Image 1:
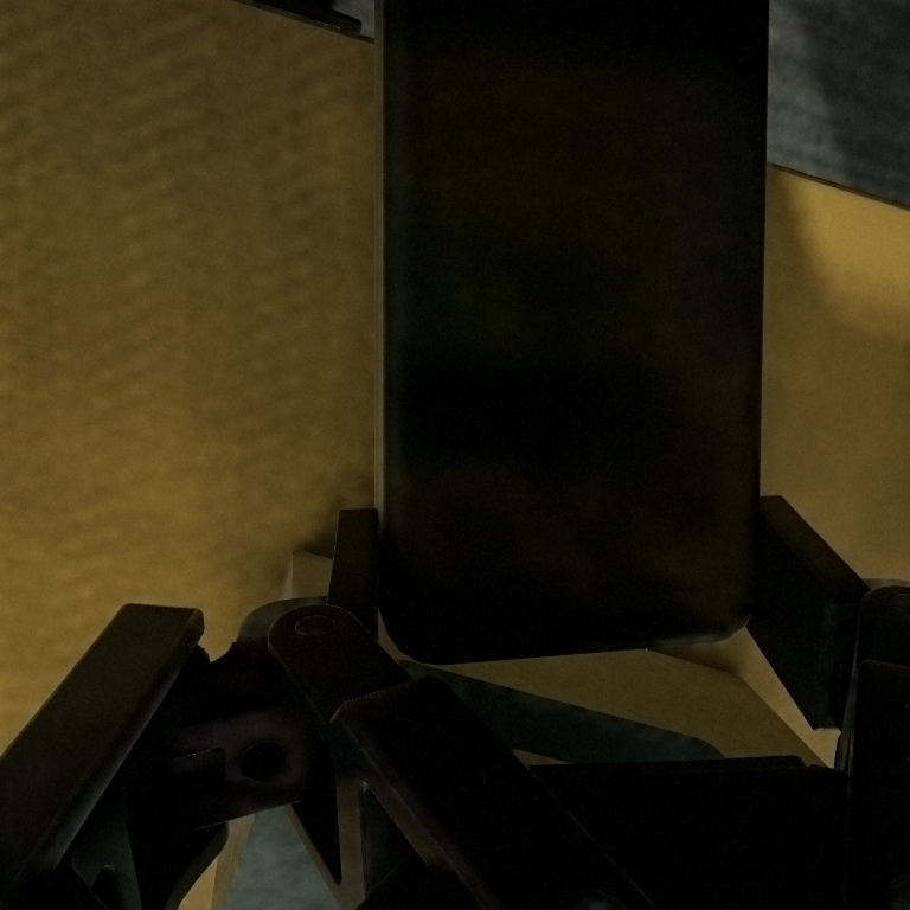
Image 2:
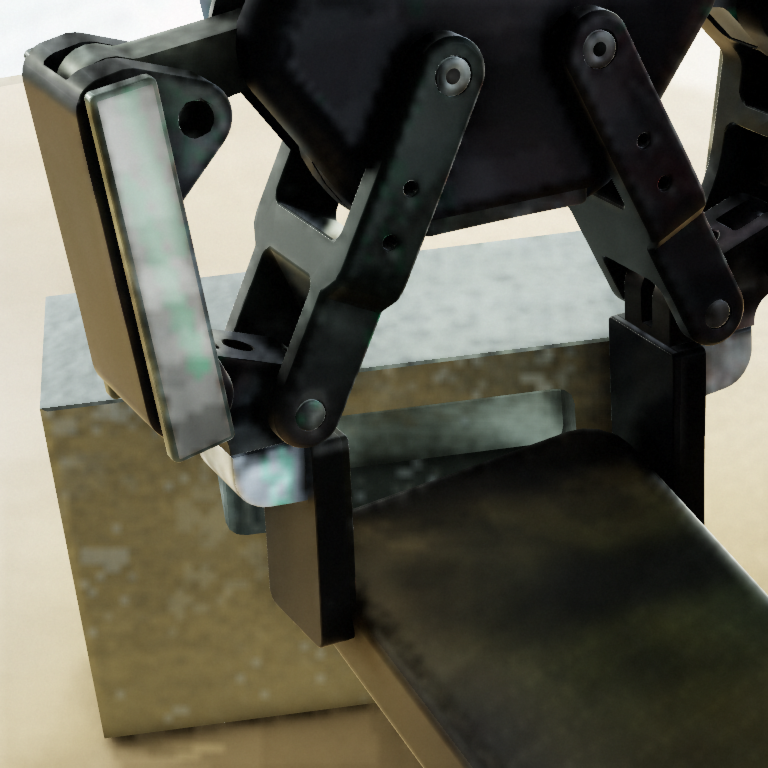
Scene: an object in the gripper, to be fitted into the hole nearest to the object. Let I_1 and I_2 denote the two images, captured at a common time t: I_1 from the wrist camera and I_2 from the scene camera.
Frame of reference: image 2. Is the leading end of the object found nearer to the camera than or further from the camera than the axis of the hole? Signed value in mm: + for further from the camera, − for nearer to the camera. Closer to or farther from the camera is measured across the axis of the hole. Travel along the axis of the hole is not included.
1.7
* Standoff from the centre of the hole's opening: 15.3 mm
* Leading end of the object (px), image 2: (455, 507)
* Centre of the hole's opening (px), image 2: (398, 462)

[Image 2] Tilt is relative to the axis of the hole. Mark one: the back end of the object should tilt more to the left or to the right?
left

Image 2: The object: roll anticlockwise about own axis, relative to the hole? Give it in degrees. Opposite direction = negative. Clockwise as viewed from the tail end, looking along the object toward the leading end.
-1

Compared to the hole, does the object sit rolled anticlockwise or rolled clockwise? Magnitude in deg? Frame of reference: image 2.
Clockwise, 1°
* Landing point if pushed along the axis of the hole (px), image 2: (445, 460)
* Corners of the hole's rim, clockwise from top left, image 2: (210, 432), (575, 386), (580, 492), (226, 537)
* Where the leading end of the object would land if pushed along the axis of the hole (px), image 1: (530, 718)
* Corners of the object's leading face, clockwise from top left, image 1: (399, 633), (689, 615), (733, 650), (410, 672)
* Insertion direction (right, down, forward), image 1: [-0.34, 0.93, 0.17]
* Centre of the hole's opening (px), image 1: (575, 732)
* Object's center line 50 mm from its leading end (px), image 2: (596, 678)
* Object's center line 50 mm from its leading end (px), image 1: (562, 351)
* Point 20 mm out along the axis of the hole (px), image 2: (410, 524)
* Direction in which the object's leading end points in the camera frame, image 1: [0.01, 0.99, 0.15]

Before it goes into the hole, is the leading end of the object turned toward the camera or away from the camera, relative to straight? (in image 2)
toward

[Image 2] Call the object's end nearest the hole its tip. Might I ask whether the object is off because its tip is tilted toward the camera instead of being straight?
Yes
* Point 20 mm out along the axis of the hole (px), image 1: (616, 631)
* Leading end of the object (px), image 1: (561, 641)
